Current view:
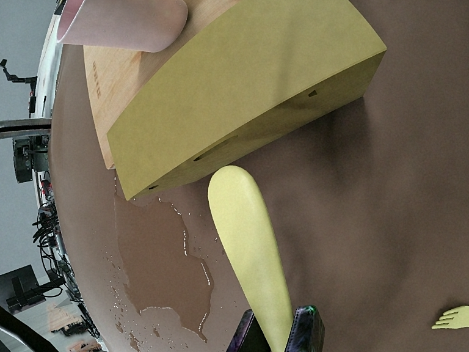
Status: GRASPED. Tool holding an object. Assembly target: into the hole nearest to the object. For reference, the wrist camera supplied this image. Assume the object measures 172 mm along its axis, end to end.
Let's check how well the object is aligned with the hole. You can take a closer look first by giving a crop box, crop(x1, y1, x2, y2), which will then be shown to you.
crop(70, 72, 350, 352)
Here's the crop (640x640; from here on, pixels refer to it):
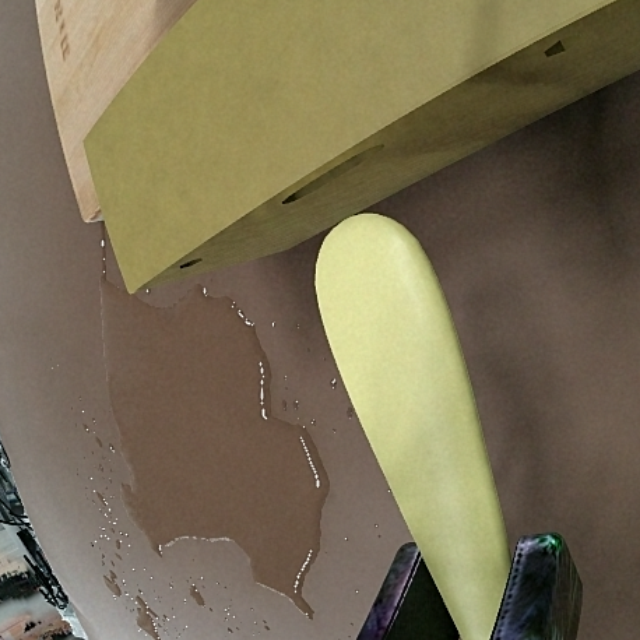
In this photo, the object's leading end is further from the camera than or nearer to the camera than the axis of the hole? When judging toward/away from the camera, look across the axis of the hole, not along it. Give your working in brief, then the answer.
Leading end at [348, 218], hole at [329, 176]
Gap along the axis ≈ 8.6 mm
Pushed straight in, it lands at [328, 172]
Its miss has a component of 3.5 px nearer to the camera
Scale that way ≈ 1.26 px/mm
Offset = 3.5 / 1.26 = 2.8 mm
So: nearer
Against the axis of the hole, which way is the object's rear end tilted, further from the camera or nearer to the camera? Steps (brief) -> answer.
Leading end at [348, 218]
50 mm back along its center line: [442, 498]
If it were straight, that would be at [462, 474]
The difference has a component of 17.7 px nearer to the camera
At about 2.62 px/mm, that's 17.7 / 2.62 = 6.8 mm
Its rear end leans asin(6.8 / 50) = 8° that way, so its leading end points further from the camera
So: nearer
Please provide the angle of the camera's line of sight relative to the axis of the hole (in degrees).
78°
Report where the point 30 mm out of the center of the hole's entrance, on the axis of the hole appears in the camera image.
[398, 332]
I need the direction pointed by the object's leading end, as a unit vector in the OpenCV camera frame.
[-0.31, -0.93, 0.20]
